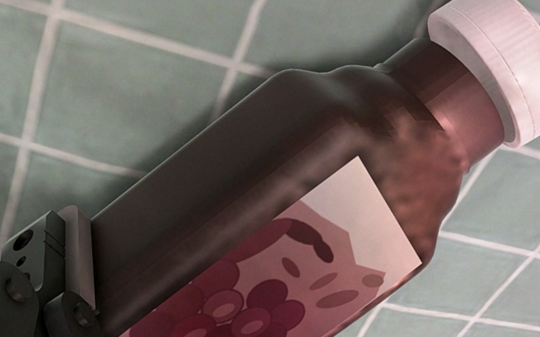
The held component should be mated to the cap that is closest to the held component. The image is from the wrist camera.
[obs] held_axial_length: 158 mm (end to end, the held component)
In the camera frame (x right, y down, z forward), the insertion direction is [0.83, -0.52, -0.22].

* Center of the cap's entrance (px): (471, 82)
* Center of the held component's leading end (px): (455, 93)
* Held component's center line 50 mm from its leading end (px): (303, 208)
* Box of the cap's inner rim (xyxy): [431, 20, 515, 142]
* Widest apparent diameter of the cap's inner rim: 143 px
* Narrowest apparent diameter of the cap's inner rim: 36 px
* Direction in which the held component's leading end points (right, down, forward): [0.79, -0.61, -0.08]
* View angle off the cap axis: 77°
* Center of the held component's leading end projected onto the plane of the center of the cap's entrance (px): (469, 84)
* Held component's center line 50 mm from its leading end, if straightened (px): (293, 192)
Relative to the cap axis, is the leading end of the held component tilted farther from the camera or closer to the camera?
Farther
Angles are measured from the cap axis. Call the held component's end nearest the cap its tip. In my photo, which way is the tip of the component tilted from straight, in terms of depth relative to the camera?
Away from the camera
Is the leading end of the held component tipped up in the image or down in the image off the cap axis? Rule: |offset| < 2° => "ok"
Up
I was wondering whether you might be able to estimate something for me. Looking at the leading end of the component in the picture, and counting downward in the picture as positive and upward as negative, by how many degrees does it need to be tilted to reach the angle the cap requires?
+6°
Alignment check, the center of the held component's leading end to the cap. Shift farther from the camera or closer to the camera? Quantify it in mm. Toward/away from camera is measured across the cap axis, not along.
Closer, 4 mm
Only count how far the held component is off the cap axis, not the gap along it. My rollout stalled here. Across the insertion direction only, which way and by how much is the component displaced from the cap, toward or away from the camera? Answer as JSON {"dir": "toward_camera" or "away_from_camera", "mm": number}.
{"dir": "away_from_camera", "mm": 4}
